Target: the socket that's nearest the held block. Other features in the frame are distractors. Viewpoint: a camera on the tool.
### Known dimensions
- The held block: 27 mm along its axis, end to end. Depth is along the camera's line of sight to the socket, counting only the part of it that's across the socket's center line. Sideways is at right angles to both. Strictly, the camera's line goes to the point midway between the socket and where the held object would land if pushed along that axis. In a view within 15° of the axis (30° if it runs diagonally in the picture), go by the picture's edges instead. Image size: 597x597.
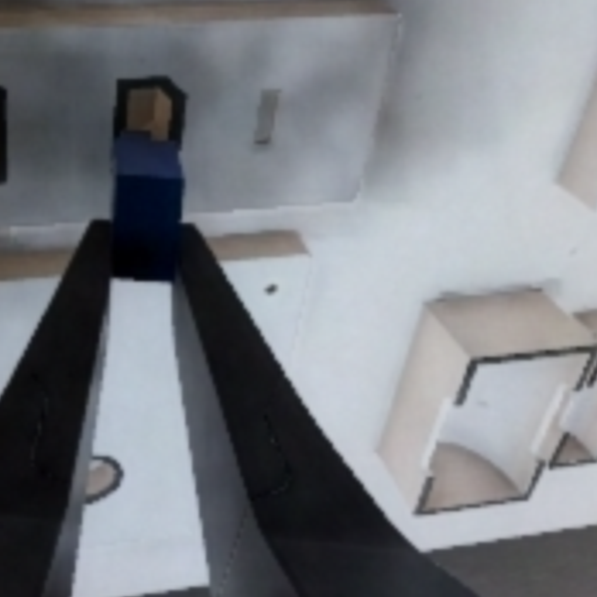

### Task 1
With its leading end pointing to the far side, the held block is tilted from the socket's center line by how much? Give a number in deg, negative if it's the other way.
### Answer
14
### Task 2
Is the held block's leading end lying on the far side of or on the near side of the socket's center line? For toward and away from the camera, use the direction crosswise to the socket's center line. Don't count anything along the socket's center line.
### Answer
Far side
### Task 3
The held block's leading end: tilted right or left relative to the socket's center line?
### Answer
Right
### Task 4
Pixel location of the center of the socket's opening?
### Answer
[148, 125]
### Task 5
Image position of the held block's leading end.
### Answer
[139, 165]
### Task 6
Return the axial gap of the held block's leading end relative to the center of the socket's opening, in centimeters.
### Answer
0.3
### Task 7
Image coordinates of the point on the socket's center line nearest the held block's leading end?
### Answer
[152, 132]
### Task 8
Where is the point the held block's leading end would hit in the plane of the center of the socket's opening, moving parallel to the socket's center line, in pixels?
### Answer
[136, 157]
